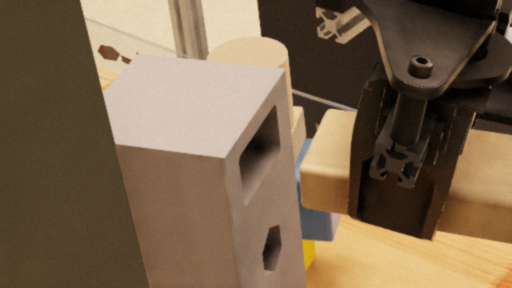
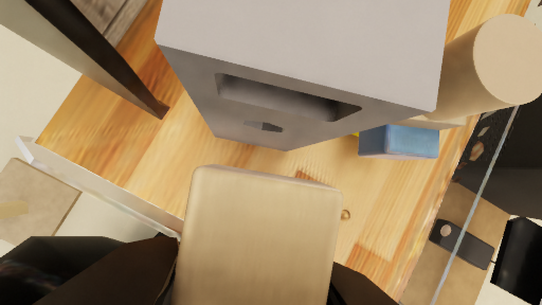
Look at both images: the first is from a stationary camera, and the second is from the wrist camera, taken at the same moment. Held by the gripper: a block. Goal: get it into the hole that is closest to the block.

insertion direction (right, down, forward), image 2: [0.19, -0.98, 0.08]
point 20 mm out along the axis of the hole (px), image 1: (325, 162)
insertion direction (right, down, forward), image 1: [-0.93, -0.12, 0.35]
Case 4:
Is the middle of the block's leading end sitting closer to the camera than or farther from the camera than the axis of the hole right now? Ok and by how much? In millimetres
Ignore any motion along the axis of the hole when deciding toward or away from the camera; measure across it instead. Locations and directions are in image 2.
closer, 2.0 mm
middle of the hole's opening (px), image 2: (283, 101)
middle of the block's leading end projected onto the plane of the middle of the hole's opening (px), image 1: (259, 149)
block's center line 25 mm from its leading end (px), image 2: (248, 291)
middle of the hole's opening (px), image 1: (260, 154)
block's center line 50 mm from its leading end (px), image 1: (487, 185)
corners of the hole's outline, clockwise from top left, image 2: (213, 70), (366, 107), (331, 122), (218, 97)
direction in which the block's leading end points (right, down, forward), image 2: [0.17, -0.98, 0.02]
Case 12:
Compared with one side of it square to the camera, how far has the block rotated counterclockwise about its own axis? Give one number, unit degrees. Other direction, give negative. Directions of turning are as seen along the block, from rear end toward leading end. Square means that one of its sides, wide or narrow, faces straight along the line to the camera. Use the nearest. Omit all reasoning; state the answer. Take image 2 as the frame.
-3
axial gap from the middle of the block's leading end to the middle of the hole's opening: 16.8 mm
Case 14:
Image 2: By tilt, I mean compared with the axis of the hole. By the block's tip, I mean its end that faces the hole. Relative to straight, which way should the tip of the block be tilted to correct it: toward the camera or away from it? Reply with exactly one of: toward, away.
away
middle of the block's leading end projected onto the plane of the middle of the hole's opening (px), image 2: (283, 99)
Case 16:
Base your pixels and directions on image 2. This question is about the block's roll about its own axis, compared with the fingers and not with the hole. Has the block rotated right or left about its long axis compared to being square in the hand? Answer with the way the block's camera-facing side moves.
left
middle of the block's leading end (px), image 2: (269, 174)
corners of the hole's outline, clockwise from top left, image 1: (275, 102), (281, 150), (245, 208), (238, 158)
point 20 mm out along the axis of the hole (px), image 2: (267, 189)
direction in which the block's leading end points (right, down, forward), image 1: [-0.94, -0.15, 0.30]
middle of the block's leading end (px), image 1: (313, 156)
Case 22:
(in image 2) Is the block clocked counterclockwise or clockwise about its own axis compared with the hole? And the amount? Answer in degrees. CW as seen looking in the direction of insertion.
counterclockwise, 5 deg
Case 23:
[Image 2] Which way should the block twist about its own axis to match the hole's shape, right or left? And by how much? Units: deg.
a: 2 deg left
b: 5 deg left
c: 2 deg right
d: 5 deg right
d
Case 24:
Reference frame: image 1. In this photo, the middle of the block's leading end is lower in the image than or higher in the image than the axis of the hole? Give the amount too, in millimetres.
higher, 1.3 mm
